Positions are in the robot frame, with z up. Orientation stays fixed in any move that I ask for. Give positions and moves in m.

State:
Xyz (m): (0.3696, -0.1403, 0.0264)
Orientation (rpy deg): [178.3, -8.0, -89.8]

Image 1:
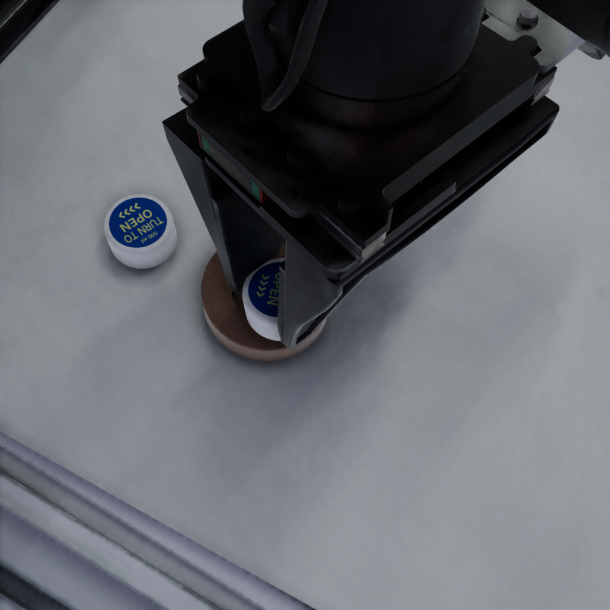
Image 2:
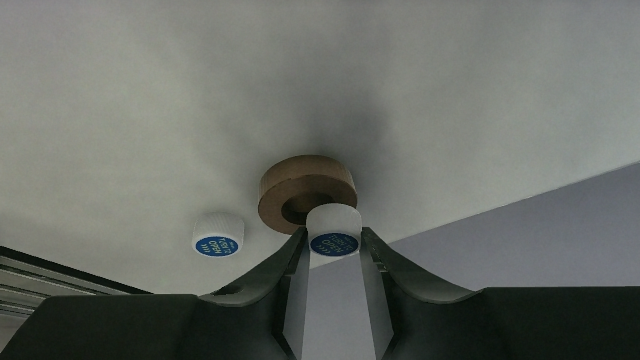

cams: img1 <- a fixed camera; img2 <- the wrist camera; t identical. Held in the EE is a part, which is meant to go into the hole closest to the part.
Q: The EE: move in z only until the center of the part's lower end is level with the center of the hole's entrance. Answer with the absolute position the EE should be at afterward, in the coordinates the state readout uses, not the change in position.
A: (0.3696, -0.1403, 0.0197)
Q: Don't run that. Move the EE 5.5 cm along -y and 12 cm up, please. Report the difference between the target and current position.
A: (0.0000, -0.0550, 0.1200)
